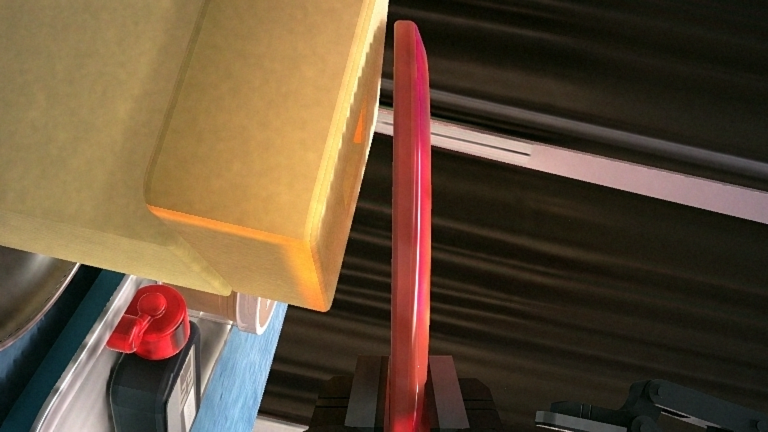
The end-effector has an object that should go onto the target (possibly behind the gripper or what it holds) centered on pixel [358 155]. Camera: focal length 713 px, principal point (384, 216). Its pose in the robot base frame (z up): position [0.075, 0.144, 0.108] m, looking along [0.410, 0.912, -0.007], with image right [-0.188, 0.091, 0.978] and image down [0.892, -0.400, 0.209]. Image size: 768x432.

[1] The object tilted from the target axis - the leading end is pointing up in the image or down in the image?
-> Down
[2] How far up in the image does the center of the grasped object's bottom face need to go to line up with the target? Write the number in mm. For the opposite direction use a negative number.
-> 16.8
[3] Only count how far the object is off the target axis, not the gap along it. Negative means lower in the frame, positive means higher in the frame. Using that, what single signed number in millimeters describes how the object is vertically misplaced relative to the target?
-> -16.8 mm
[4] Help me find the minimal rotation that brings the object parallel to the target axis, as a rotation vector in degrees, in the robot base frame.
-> [4, 11, 0]
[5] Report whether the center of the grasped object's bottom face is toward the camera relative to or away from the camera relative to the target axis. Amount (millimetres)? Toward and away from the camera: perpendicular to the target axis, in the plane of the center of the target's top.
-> Unclear from this view: somewhere between 17.0 mm toward and 3.0 mm toward. I'd look again from closer, or from another side.
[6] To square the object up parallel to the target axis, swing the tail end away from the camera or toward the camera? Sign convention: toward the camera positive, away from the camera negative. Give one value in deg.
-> 0.0
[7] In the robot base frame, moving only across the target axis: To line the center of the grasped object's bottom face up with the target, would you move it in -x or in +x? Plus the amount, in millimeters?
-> 13.5 mm -x
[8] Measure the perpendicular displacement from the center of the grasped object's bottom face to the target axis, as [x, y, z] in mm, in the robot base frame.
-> [-13.5, 11.5, 0.0]
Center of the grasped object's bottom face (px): (392, 233)
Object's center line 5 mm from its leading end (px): (413, 233)
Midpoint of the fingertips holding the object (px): (404, 411)
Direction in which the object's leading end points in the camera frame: [-1.00, -0.01, 0.01]
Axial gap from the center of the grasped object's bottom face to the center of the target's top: 12.0 mm
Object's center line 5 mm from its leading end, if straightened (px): (412, 237)
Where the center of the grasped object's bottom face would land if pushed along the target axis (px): (343, 222)
